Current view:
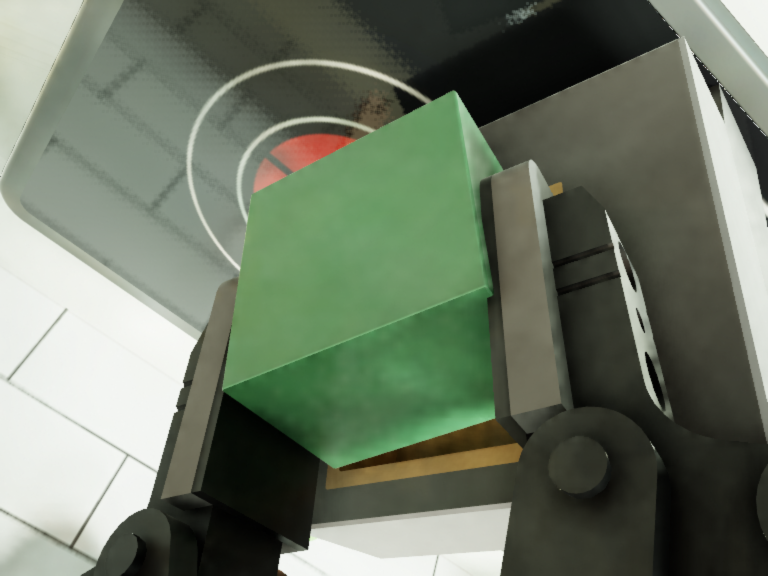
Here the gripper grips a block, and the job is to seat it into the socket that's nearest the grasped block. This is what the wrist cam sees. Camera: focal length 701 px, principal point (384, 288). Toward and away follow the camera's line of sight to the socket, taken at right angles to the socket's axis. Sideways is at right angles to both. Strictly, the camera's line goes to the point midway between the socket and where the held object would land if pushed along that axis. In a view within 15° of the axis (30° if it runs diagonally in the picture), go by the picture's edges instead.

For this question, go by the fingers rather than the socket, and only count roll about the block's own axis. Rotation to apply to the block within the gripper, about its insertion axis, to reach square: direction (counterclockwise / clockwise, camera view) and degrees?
clockwise, 4.6°
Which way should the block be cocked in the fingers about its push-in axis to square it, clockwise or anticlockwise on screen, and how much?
clockwise, 4.6°
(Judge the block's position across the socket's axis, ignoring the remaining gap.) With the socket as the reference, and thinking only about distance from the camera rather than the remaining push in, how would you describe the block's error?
Closer to the camera than the target
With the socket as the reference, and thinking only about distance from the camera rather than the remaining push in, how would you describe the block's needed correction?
Further from the camera
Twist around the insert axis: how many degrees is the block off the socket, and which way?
10.3°, counterclockwise
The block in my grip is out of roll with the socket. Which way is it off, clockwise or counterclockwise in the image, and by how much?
Counterclockwise, by 10.3°.
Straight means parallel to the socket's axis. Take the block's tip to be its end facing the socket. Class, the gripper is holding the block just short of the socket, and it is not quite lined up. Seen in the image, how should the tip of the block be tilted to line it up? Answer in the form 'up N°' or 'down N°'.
up 8.1°
